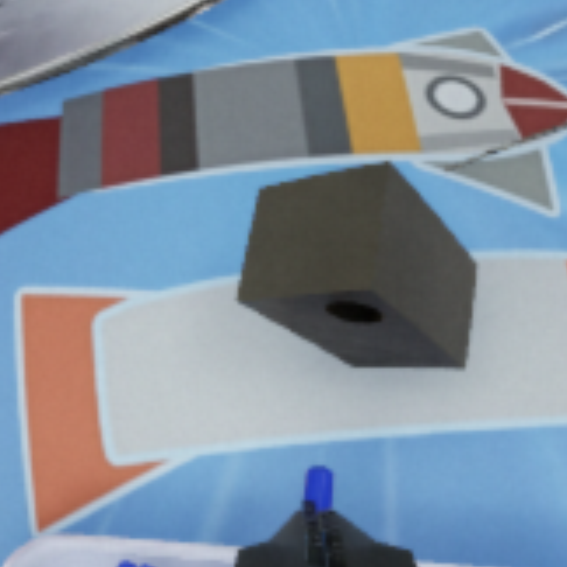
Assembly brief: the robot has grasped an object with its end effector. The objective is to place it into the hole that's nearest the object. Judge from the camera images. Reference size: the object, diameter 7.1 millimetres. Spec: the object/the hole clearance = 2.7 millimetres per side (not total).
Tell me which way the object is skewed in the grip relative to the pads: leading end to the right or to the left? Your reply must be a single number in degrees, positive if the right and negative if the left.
4
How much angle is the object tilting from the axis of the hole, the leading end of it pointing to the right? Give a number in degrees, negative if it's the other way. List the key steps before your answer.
Leading end at [320, 467]
10 mm back along its center line: [316, 514]
If it were straight, that would be at [312, 513]
The difference has a component of 4.5 px to the right
At about 4.76 px/mm, that's 4.5 / 4.76 = 0.9 mm
Its rear end leans asin(0.9 / 10) = 5° that way, so its leading end points to the left
Final answer: -5
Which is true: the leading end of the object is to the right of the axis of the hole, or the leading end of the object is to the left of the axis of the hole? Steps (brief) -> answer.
Leading end at [320, 467], hole at [354, 313]
Gap along the axis ≈ 34.5 mm
Pushed straight in, it lands at [345, 314]
Its miss has a component of 8.5 px to the left
Scale that way ≈ 4.64 px/mm
Offset = 8.5 / 4.64 = 1.8 mm
Final answer: Left
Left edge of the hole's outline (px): [325, 308]
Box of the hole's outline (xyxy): [326, 301, 383, 323]
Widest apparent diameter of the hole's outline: 58 px
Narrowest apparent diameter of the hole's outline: 19 px
